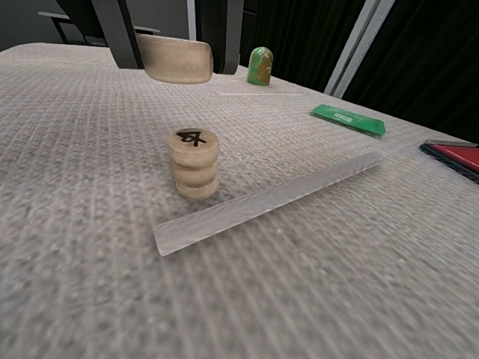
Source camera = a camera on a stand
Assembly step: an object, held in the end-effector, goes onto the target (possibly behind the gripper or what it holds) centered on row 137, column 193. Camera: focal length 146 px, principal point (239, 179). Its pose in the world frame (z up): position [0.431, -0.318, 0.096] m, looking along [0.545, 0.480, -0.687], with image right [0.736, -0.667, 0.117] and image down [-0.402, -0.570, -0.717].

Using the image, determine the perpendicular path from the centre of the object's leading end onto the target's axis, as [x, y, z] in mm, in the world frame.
[-0.3, -5.6, 0.0]
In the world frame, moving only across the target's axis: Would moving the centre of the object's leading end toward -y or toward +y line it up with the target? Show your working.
Move to the right ≈ 2.2 mm, along [0.90, -0.43, 0.00]
Move away from the viewer ≈ -5.2 mm, along [0.43, 0.90, 0.00]
y: 2.2 × -0.43 + -5.2 × 0.9 = -5.6 mm
Final answer: -y
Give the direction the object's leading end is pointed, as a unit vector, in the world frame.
[0.00, -0.02, -1.00]
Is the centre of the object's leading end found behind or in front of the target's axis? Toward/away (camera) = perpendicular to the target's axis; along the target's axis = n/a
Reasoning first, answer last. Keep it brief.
Leading end at (181, 78), target at (193, 137)
Gap along the axis ≈ 22.9 mm
Pushed straight on, it lands at (188, 132)
Its miss has a component of 5.1 px away from the viewer
Scale that way ≈ 0.99 px/mm
Offset = 5.1 / 0.99 = 5.2 mm
Final answer: behind
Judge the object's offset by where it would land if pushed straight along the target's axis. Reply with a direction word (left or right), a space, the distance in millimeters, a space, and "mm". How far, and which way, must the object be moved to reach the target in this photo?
right 2.2 mm
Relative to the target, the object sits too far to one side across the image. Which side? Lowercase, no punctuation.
left
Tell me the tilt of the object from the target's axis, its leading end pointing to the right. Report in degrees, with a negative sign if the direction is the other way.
1
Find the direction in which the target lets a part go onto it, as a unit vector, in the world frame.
[0.00, 0.00, -1.00]
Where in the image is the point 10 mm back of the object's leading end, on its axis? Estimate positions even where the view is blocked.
(176, 43)
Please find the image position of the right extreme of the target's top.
(217, 136)
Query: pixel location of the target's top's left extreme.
(166, 138)
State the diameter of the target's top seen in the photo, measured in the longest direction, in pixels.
51
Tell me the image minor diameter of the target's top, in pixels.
24
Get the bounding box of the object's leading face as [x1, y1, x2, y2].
[146, 72, 211, 85]
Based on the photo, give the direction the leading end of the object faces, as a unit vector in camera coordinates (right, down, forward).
[-0.10, 0.72, 0.68]
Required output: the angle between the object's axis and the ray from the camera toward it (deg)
80
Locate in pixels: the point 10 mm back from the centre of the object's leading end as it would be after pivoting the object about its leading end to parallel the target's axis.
(176, 43)
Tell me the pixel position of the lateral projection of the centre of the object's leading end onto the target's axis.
(187, 81)
